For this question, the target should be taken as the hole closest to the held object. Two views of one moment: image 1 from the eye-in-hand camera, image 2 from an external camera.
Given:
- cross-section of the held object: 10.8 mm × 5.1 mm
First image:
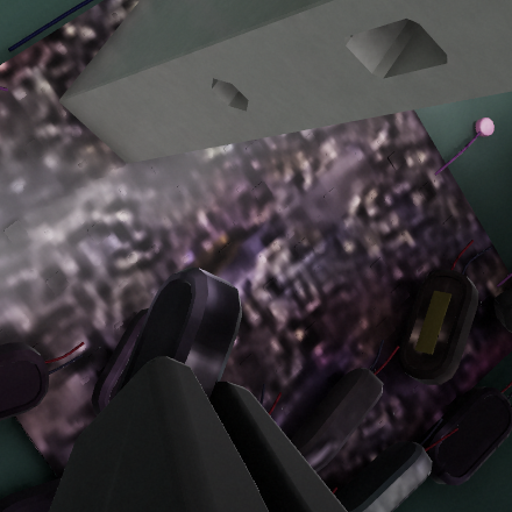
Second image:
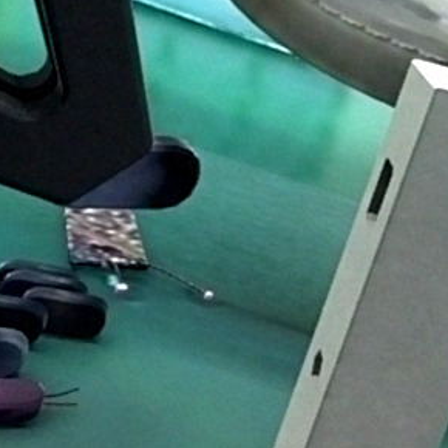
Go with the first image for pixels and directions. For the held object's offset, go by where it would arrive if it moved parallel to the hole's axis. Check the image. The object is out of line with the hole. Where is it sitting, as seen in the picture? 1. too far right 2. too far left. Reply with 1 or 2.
2
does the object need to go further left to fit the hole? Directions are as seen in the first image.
no
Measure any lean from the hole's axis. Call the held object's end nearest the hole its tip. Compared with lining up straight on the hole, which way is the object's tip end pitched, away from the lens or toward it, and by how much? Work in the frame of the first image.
Toward the lens, 9°
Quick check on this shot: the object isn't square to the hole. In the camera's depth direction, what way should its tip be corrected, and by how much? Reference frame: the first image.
Away from the camera, 9°
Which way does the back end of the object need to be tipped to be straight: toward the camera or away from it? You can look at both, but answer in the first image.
The back end needs to be tipped toward the camera.
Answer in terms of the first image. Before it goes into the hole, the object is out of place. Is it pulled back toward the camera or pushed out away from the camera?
Pushed out
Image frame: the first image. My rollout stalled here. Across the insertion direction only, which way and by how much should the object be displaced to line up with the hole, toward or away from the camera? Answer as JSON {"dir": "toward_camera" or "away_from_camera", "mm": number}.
{"dir": "toward_camera", "mm": 2.5}
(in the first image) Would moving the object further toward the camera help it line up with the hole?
Yes
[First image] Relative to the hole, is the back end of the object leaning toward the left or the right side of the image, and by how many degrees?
Toward the right side, 14 degrees
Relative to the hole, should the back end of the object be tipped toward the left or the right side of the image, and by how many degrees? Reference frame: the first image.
Toward the left side, 14 degrees
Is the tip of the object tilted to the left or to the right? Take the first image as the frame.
The tip is tilted to the left.
